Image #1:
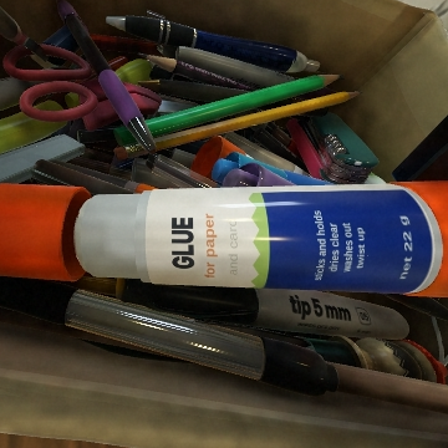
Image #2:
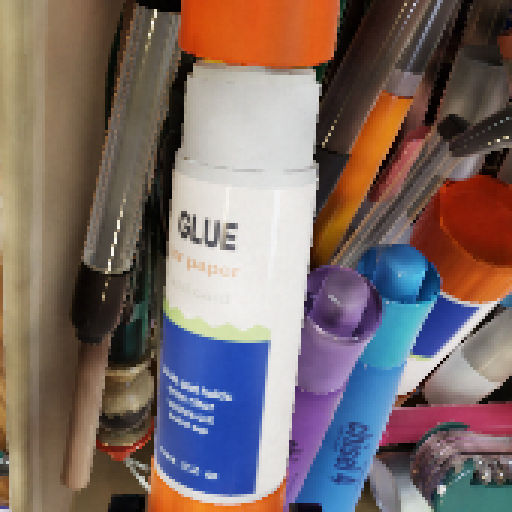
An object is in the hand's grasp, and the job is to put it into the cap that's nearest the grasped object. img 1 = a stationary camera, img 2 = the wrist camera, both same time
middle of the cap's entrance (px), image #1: (81, 232)
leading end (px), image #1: (90, 234)
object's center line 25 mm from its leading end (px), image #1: (172, 233)
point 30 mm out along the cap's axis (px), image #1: (182, 236)
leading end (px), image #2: (254, 62)
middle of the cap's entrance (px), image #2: (255, 51)
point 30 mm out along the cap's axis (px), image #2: (242, 208)
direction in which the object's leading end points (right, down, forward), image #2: [0.06, -0.98, -0.17]
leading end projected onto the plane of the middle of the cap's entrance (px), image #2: (255, 49)
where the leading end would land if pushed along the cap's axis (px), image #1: (83, 234)
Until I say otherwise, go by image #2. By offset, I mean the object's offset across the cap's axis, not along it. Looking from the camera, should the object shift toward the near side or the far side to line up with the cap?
Near side
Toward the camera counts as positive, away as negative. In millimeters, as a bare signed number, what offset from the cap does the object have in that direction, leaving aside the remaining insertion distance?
-2
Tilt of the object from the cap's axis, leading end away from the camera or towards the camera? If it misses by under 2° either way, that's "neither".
away
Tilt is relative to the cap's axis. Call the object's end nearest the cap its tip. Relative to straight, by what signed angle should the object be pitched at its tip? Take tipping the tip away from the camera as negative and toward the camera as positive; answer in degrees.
+8°
